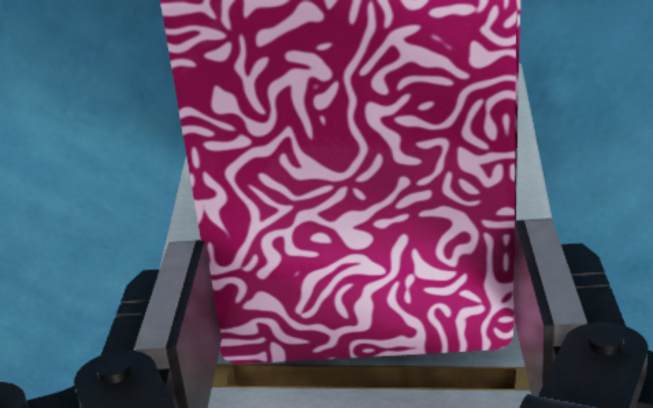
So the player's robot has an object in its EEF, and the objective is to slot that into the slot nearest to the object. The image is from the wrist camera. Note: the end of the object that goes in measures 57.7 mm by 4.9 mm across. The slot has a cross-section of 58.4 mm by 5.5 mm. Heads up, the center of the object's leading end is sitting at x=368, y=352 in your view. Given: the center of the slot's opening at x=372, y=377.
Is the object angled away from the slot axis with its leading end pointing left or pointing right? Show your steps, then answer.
Leading end at x=368, y=352
50 mm back along its center line: x=351, y=116
If it were straight, that would be at x=370, y=142
The difference has a component of 20.1 px left
At about 5.92 px/mm, that's 20.1 / 5.92 = 3.4 mm
Its back end leans asin(3.4 / 50) = 4° that way, so its leading end points right
=> right
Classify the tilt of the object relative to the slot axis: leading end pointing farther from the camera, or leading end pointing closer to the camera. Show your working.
Leading end at x=368, y=352
50 mm back along its center line: x=351, y=116
If it were straight, that would be at x=370, y=142
The difference has a component of 31.4 px farther from the camera
At about 3.35 px/mm, that's 31.4 / 3.35 = 9.4 mm
Its back end leans asin(9.4 / 50) = 11° that way, so its leading end points closer to the camera
=> closer
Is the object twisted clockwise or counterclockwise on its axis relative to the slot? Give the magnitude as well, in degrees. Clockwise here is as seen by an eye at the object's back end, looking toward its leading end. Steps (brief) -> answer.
Across its leading end, its midline runs from x=229, y=359 to x=508, y=345
Matched to the slot, that would run from x=230, y=358 to x=508, y=346
So it's rolled about 1° counterclockwise
=> 1° counterclockwise
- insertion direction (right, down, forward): [0.00, 0.74, 0.67]
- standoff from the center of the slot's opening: 7.1 mm
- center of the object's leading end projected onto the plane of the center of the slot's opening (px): x=368, y=376
